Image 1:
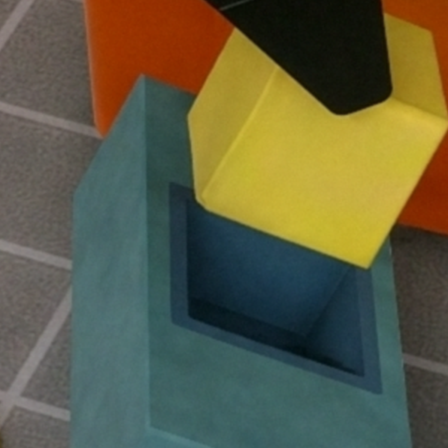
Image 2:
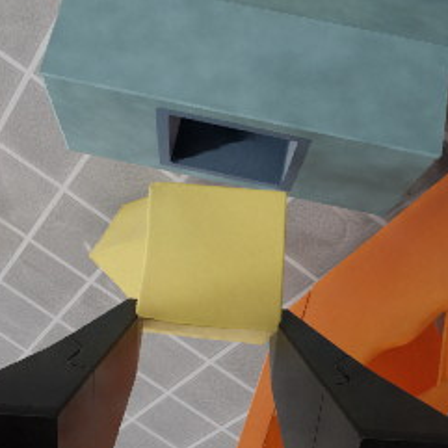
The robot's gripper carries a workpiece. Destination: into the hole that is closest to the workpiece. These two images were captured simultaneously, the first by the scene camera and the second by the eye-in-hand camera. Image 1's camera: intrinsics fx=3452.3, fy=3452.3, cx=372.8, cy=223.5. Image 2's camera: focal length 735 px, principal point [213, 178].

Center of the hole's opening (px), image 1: [273, 287]
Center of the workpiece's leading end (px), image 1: [275, 193]
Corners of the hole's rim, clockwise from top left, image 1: [184, 196], [354, 258], [365, 379], [188, 317]
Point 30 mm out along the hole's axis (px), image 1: [346, 168]
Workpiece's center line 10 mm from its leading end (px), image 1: [298, 148]
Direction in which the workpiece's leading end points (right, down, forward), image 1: [-0.44, 0.81, 0.40]
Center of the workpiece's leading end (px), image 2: [214, 206]
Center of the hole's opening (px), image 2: [228, 152]
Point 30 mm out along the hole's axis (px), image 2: [207, 249]
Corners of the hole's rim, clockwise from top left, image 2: [167, 114], [298, 141], [281, 185], [169, 162]
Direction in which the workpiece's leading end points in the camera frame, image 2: [0.06, -0.94, 0.35]
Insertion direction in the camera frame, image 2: [0.20, -0.92, 0.34]
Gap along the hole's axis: 20.2 mm
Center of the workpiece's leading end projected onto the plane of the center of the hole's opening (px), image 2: [228, 139]
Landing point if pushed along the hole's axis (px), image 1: [227, 272]
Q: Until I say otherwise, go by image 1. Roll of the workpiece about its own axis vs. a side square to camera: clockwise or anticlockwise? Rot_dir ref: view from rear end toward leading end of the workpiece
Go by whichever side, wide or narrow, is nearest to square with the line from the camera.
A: Anticlockwise
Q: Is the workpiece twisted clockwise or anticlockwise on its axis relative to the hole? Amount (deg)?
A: Clockwise, 2°
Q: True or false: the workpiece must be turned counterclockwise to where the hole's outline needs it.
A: True
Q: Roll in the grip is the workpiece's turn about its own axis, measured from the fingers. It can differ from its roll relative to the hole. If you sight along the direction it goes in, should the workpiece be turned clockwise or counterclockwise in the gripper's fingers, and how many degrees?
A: Counterclockwise, 2 degrees
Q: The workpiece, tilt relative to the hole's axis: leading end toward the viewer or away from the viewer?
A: Toward
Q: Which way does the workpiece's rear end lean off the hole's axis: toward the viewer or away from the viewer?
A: Away
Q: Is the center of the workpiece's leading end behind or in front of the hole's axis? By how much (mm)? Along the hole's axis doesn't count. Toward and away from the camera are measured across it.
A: In front, 3.9 mm
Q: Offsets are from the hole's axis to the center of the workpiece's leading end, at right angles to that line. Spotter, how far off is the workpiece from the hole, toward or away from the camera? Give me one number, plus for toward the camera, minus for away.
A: +3.9 mm
